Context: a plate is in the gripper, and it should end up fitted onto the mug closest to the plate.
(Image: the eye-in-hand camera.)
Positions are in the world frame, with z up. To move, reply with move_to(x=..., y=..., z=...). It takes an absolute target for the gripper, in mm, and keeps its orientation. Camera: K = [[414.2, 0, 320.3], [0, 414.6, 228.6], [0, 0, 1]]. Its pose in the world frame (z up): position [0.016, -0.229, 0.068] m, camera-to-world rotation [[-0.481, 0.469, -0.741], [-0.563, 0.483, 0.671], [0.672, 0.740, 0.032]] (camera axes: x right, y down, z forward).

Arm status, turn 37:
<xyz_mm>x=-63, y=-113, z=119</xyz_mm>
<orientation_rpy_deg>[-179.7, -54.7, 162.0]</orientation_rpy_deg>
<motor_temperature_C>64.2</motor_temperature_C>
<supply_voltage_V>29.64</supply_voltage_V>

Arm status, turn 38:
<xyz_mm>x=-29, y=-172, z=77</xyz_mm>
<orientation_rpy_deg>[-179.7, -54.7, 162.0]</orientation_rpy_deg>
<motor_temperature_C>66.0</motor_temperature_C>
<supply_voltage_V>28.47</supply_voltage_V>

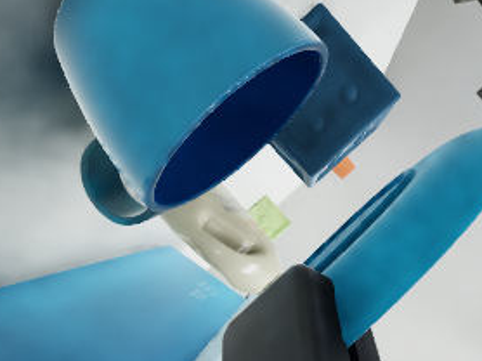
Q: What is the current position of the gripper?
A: x=-29, y=-172, z=77

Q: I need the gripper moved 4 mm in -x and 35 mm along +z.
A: move_to(x=-33, y=-172, z=112)
